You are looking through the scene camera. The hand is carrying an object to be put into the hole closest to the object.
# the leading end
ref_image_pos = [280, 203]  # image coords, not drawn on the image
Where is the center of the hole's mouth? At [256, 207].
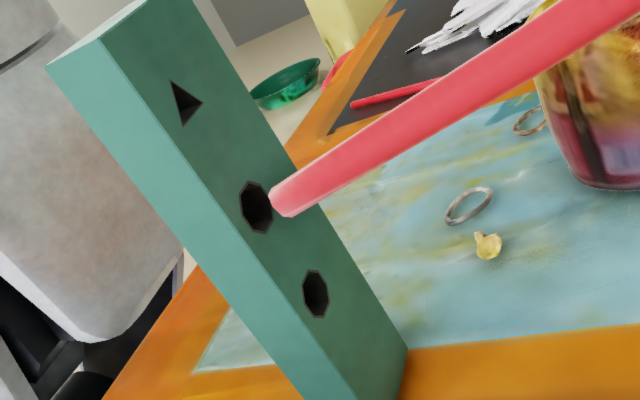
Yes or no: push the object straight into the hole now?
No. Tilt the object's rear end 14.3° down in the image and 7.5° farther from the camera, pivoting on its leading end. Then push it straight in.
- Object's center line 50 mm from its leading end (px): [425, 107]
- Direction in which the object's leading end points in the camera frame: [-0.68, 0.43, 0.59]
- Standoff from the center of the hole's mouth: 8.9 mm
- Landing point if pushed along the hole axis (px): [254, 210]
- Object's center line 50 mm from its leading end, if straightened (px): [455, 156]
